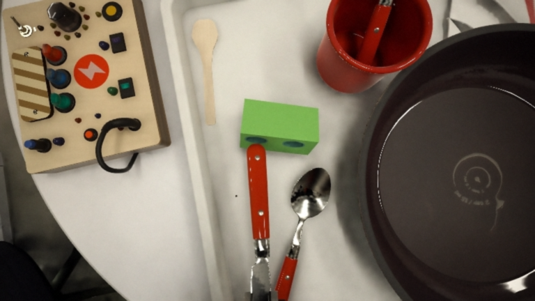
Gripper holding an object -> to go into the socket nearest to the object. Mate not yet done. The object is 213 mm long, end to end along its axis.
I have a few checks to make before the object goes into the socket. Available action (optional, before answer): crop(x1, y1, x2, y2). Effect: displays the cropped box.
crop(200, 120, 310, 230)
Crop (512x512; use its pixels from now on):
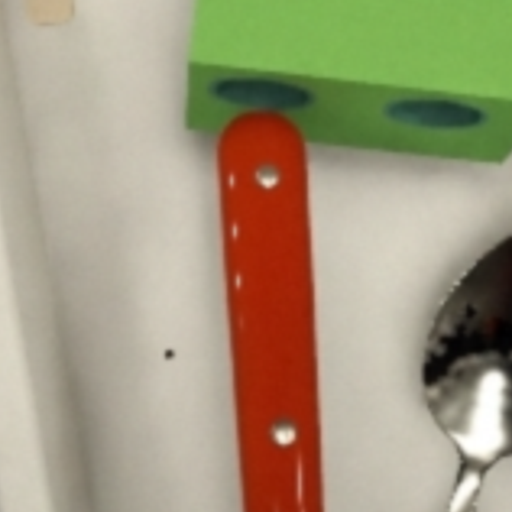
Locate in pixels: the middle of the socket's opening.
x=261, y=94
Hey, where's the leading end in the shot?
x=259, y=112
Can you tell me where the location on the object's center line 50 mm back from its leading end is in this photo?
x=273, y=346
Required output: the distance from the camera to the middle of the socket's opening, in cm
22.0 cm
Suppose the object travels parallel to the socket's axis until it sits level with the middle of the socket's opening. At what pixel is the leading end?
x=260, y=101
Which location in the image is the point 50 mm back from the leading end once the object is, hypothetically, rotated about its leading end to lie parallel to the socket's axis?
x=237, y=347
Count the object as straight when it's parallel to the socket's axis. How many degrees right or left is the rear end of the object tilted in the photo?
8° right.
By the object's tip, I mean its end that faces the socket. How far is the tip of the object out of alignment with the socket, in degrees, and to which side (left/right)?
8 degrees, left
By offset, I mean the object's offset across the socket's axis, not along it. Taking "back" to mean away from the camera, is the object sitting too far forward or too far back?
too far back
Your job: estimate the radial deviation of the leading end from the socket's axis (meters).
0.0039 m
